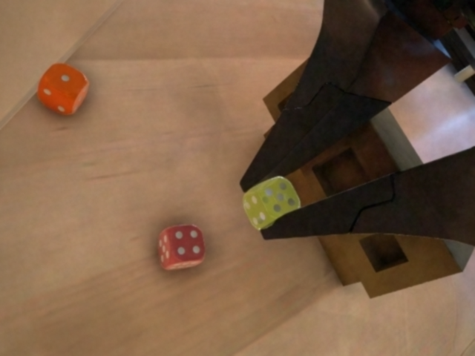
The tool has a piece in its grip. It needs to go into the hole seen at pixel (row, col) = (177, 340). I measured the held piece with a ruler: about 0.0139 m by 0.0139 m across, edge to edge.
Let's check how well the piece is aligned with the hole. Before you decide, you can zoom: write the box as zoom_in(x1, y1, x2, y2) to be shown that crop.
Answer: zoom_in(200, 80, 390, 270)
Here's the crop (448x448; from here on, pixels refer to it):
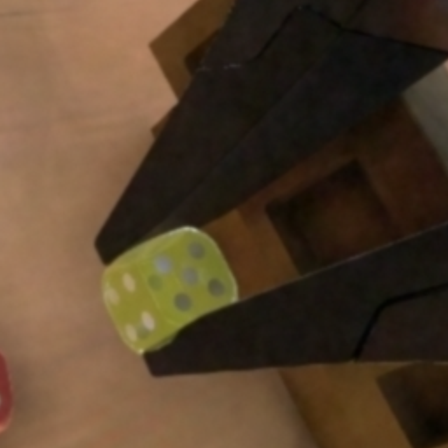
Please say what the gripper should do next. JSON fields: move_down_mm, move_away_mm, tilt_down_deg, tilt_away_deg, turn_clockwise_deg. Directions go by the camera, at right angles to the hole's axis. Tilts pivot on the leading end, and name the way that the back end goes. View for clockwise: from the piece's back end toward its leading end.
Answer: {"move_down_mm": -1.2, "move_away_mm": -12.6, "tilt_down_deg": -4, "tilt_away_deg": -21, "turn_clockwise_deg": 0}
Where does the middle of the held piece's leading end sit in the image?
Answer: x=204, y=276
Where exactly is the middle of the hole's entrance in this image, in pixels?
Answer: x=333, y=228
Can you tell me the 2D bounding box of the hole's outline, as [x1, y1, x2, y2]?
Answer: [262, 150, 412, 303]
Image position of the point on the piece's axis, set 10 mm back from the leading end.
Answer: x=151, y=298
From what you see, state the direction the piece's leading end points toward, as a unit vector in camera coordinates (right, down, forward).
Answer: [0.83, -0.29, 0.47]
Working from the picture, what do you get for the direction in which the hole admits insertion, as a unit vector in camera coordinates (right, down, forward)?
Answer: [0.64, -0.13, 0.75]
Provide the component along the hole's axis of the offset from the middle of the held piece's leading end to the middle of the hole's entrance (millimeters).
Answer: 19.3 mm
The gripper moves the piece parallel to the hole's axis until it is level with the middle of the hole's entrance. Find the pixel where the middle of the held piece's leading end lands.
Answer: x=267, y=256
